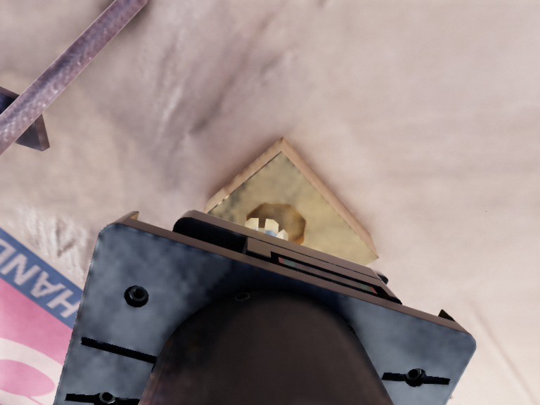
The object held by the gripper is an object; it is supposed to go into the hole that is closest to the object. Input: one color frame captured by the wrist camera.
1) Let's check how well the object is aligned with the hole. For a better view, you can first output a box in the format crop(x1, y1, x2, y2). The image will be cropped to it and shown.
crop(200, 160, 330, 290)
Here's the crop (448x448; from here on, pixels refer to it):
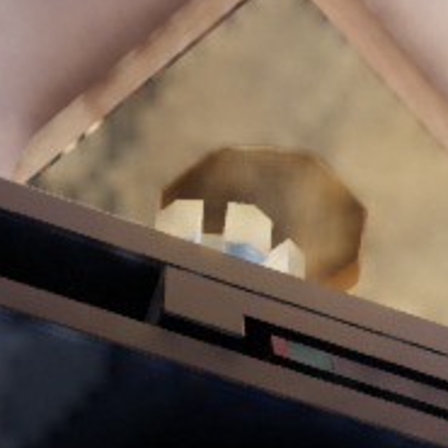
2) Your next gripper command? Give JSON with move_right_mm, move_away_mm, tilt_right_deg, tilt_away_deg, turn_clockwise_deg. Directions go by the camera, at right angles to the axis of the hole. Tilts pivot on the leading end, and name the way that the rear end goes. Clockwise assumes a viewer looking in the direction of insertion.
{"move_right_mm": 6.9, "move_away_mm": -7.6, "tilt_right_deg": 0, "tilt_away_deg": 0, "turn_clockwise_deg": 0}
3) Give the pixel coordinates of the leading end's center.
[212, 277]
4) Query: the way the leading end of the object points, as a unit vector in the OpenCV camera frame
[0.07, -0.48, 0.88]
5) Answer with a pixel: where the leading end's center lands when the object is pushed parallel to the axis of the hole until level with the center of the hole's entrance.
[213, 270]
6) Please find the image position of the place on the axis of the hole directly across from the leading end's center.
[258, 245]
